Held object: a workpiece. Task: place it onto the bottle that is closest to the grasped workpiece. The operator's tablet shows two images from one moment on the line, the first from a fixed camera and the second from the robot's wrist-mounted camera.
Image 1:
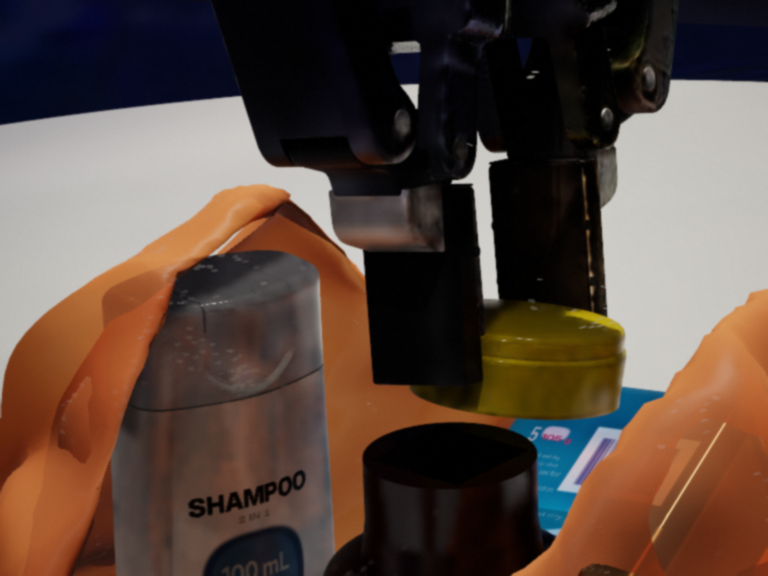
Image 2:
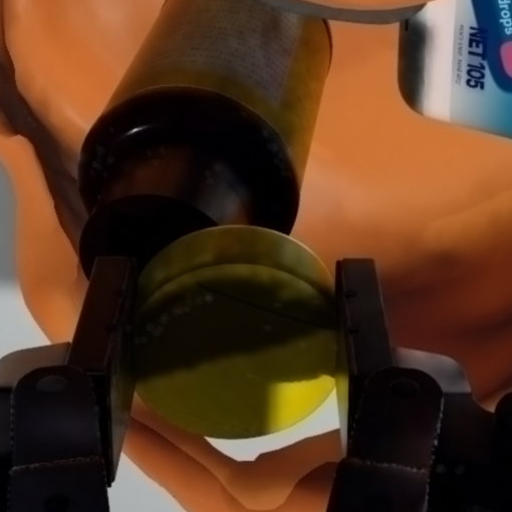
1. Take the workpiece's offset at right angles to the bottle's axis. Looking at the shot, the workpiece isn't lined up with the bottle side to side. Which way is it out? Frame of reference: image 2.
Right

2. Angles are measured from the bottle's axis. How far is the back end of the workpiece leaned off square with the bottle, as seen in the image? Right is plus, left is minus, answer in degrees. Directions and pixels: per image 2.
10.7°

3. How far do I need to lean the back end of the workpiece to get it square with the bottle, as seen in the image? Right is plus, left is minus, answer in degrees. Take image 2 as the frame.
-10.7°
